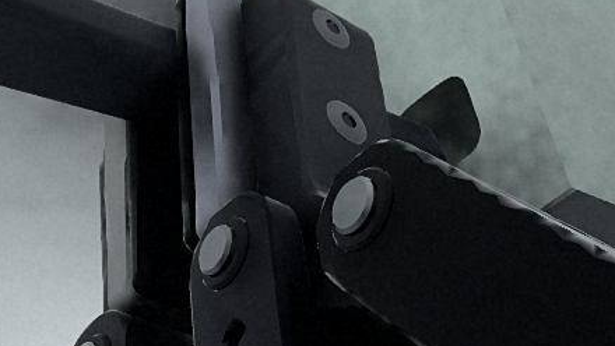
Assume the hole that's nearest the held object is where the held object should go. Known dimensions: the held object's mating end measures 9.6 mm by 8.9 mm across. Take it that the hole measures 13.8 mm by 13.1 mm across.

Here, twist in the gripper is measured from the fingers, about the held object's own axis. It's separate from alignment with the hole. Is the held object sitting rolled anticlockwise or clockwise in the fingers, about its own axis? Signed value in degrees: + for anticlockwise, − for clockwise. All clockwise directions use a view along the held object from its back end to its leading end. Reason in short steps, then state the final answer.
Across its leading end, its midline runs from [399, 186] to [441, 142]
Square in the fingers, that would run from [398, 183] to [443, 146]
So it's rolled about 8° anticlockwise
Answer: +8
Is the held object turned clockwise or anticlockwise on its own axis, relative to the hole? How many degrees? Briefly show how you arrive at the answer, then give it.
Across its leading end, its midline runs from [399, 186] to [441, 142]
Matched to the hole, that would run from [398, 182] to [443, 146]
So it's rolled about 9° anticlockwise
Answer: 9° anticlockwise
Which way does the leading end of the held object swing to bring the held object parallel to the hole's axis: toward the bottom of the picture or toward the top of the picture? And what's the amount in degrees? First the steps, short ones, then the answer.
Leading end at [420, 164]
50 mm back along its center line: [103, 60]
If it were straight, that would be at [106, 48]
The difference has a component of 12.0 px toward the bottom of the picture
At about 9.23 px/mm, that's 12.0 / 9.23 = 1.3 mm
Its back end leans asin(1.3 / 50) = 1° that way, so its leading end points toward the top of the picture
Answer: 1° down
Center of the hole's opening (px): [436, 131]
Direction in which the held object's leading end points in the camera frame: [0.69, 0.21, 0.69]
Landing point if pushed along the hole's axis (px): [426, 167]
